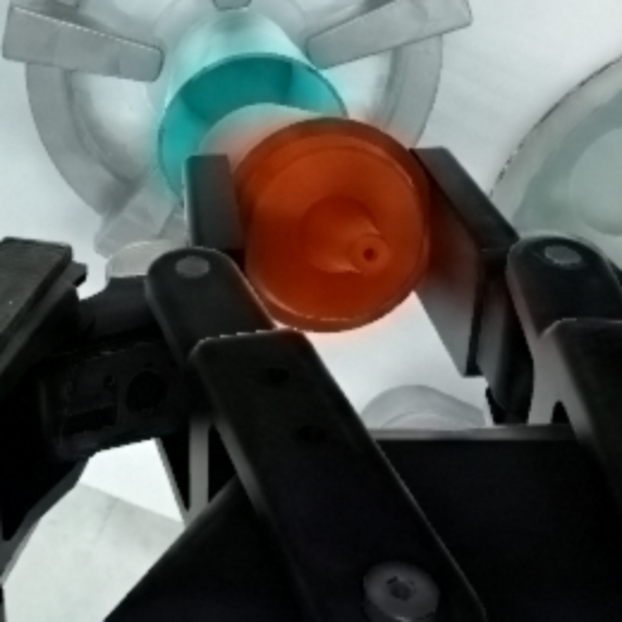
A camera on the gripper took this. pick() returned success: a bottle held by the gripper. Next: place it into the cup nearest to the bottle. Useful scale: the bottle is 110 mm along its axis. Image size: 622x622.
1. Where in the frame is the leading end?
(264, 174)

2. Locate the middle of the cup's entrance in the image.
(254, 147)

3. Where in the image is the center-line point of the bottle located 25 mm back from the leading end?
(274, 192)

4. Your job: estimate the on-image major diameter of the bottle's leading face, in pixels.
143

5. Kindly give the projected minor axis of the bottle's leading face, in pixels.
138

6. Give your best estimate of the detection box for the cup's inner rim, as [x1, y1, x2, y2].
[163, 58, 346, 230]

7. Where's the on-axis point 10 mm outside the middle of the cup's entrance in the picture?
(258, 162)

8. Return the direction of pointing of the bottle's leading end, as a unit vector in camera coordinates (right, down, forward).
[0.04, -0.17, 0.98]

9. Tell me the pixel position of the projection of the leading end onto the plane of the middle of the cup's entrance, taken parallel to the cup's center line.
(262, 167)

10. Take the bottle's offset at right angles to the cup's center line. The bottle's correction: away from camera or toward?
Toward the camera.

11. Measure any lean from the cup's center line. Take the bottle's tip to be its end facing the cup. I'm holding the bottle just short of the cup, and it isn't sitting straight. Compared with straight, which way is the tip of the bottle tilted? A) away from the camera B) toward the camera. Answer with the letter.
A

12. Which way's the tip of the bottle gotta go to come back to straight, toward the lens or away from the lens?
Toward

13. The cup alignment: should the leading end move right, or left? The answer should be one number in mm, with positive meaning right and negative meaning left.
-1
